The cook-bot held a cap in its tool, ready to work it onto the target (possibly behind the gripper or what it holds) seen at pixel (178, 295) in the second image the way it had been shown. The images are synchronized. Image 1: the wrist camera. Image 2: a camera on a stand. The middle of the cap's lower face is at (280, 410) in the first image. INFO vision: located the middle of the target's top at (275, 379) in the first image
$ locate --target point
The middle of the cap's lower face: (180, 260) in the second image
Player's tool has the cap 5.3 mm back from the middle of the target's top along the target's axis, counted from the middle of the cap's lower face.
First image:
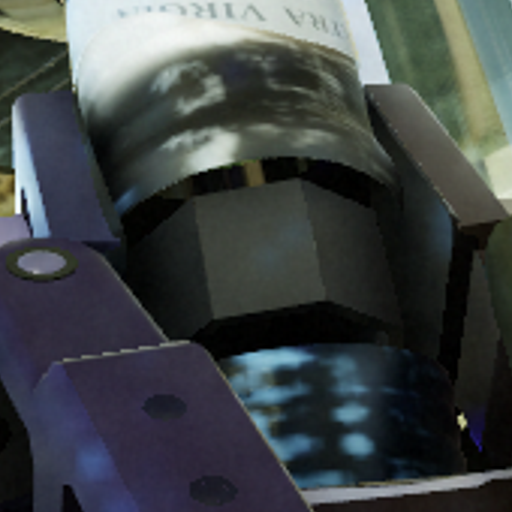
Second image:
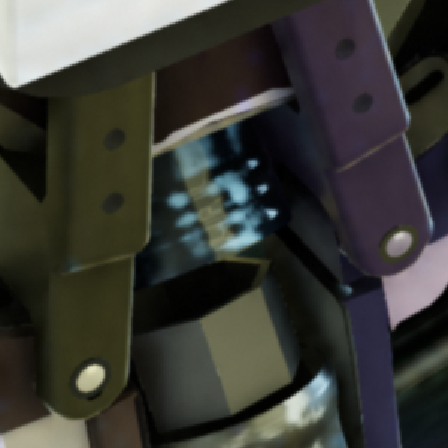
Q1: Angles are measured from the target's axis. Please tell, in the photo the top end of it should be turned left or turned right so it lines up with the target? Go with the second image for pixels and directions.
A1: right
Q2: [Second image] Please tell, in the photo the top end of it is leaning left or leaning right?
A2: left
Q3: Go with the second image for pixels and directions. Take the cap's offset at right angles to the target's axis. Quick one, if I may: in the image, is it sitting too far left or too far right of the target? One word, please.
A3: right
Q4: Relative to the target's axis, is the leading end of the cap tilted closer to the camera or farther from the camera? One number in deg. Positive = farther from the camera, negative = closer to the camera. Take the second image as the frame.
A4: -10
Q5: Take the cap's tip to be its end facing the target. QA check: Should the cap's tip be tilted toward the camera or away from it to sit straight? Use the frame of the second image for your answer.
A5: The tip should be tilted 10° away from the camera.
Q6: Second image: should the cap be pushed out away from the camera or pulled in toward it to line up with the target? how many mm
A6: pushed out away from the camera, 2.8 mm
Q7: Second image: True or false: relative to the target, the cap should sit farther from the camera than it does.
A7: True
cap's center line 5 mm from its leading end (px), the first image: (286, 461)
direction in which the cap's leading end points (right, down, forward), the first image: [-0.02, -0.84, 0.55]
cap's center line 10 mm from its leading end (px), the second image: (153, 191)
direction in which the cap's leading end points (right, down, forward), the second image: [0.36, 0.93, 0.12]
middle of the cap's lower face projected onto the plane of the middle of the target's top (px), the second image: (193, 296)
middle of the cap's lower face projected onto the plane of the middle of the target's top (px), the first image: (271, 362)
